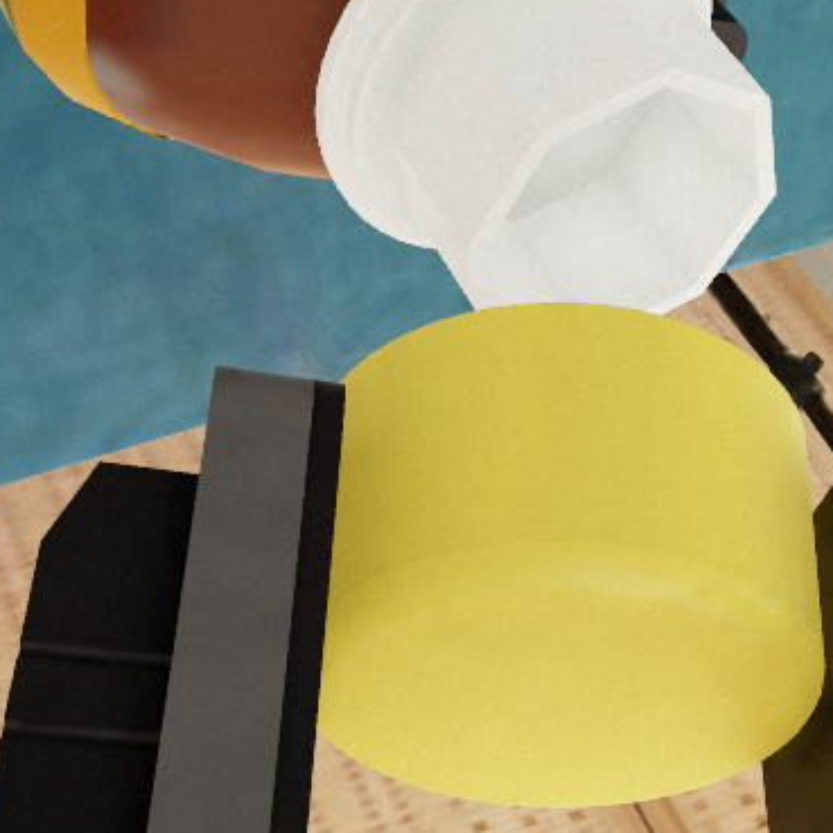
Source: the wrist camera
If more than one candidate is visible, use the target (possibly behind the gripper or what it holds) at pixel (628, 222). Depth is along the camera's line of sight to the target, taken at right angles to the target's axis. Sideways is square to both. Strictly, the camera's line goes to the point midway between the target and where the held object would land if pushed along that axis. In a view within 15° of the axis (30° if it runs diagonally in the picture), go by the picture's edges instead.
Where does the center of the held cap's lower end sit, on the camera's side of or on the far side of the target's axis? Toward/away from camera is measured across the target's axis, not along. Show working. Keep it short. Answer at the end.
Leading end at (560, 463), target at (628, 222)
Gap along the axis ≈ 16.7 mm
Pushed straight on, it lands at (450, 289)
Its miss has a component of 48.0 px towards the camera
Scale that way ≈ 9.05 px/mm
Offset = 48.0 / 9.05 = 5.3 mm
=> camera's side
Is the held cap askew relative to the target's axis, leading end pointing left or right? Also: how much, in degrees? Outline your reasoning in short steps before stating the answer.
Leading end at (560, 463)
10 mm back along its center line: (560, 598)
If it were straight, that would be at (636, 581)
The difference has a component of 70.5 px left
At about 16.56 px/mm, that's 70.5 / 16.56 = 4.3 mm
Its back end leans asin(4.3 / 10) = 25° that way, so its leading end points right
=> right, 25°
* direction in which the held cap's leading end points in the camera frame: [-0.01, -0.84, 0.55]
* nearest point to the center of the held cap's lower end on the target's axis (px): (748, 384)
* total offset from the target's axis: 13.9 mm
